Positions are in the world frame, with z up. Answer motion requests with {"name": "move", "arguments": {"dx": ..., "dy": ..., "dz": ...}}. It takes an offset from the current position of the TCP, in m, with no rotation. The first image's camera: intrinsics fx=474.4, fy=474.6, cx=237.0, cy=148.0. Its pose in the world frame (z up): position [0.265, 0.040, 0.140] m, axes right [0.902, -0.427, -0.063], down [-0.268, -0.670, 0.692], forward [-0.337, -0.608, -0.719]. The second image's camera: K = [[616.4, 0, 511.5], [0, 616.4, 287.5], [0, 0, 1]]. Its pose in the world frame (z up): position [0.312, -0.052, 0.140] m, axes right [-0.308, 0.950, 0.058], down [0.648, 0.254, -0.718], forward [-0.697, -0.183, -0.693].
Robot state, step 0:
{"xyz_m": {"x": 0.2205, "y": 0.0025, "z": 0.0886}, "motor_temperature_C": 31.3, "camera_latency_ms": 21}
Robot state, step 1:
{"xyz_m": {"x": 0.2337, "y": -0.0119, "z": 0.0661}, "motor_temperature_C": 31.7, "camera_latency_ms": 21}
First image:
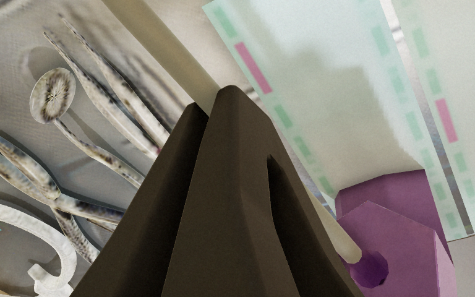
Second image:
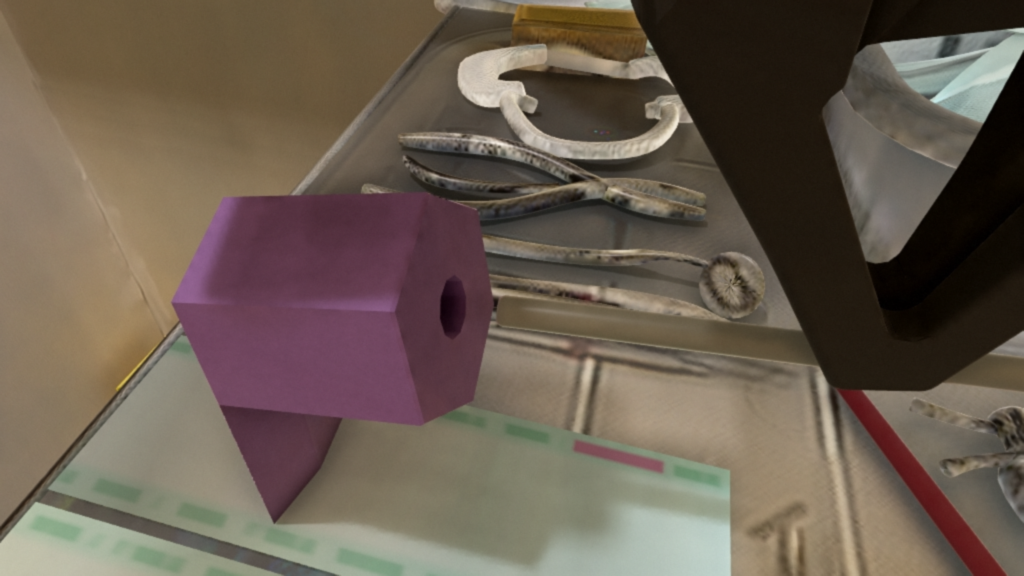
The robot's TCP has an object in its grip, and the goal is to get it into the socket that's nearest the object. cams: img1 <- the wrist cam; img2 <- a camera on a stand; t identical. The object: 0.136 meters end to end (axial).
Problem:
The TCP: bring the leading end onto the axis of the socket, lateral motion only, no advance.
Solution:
{"name": "move", "arguments": {"dx": 0.0017, "dy": -0.0004, "dz": 0.0019}}
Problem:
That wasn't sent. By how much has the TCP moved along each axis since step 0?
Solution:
{"x": 0.0132, "y": -0.0144, "z": -0.0225}
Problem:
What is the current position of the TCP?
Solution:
{"x": 0.2337, "y": -0.0119, "z": 0.0661}
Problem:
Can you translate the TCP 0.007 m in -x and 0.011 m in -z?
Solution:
{"name": "move", "arguments": {"dx": -0.0070, "dy": 0.0000, "dz": -0.0110}}
